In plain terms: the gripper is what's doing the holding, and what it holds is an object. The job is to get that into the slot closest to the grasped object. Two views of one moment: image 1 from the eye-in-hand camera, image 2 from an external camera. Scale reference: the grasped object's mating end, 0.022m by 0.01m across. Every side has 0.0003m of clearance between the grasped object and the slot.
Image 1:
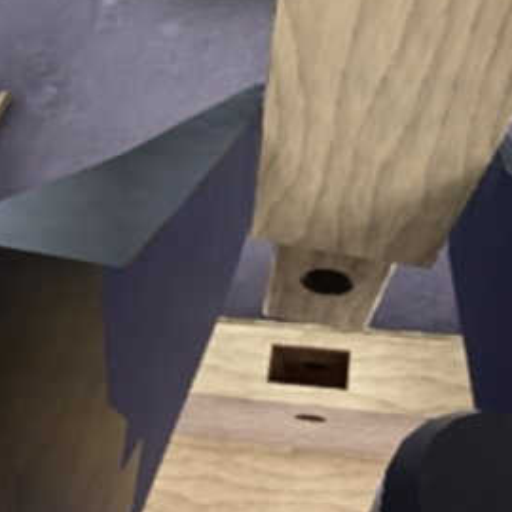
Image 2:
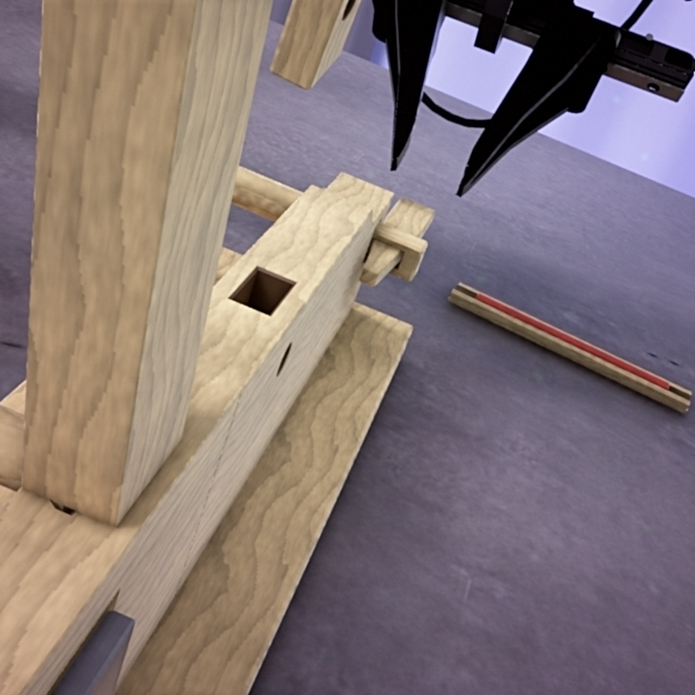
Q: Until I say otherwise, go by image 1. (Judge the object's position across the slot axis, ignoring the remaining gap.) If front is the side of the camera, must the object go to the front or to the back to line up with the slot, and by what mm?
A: To the back, 7.9 mm.
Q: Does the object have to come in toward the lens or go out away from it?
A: out
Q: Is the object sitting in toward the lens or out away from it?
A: in
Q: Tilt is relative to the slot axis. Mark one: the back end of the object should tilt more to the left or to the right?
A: left
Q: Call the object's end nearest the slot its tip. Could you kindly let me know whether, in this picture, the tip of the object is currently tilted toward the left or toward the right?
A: The tip is tilted toward the left.
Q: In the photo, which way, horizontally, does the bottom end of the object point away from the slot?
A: Left
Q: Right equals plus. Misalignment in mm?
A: 5.8 mm
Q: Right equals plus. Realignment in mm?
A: -5.8 mm
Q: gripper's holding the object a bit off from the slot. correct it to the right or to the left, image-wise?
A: to the left
